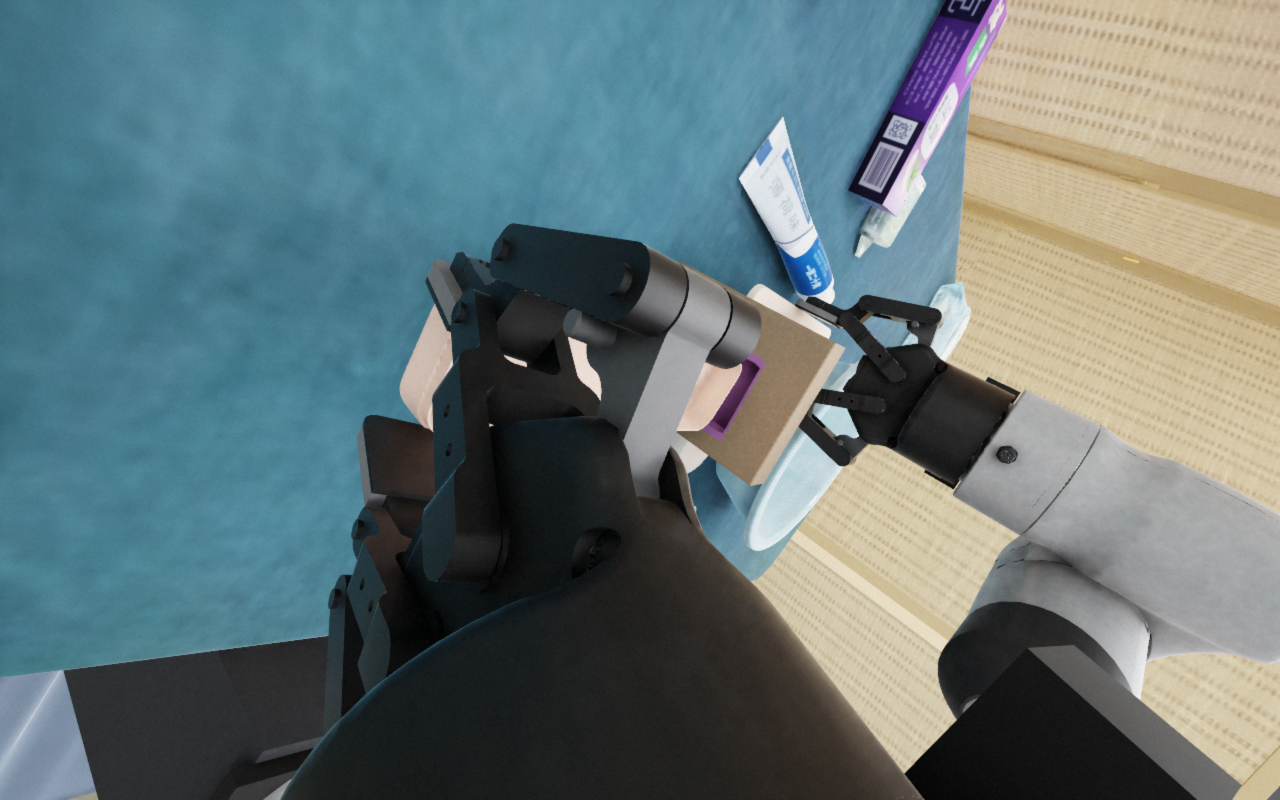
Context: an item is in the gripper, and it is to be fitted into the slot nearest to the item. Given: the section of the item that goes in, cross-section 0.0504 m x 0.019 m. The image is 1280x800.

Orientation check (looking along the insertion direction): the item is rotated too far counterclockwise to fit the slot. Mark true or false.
False
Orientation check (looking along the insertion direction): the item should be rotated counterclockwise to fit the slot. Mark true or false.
True
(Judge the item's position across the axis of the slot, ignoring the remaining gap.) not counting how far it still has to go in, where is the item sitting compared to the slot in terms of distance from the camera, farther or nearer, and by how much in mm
nearer, 5.4 mm
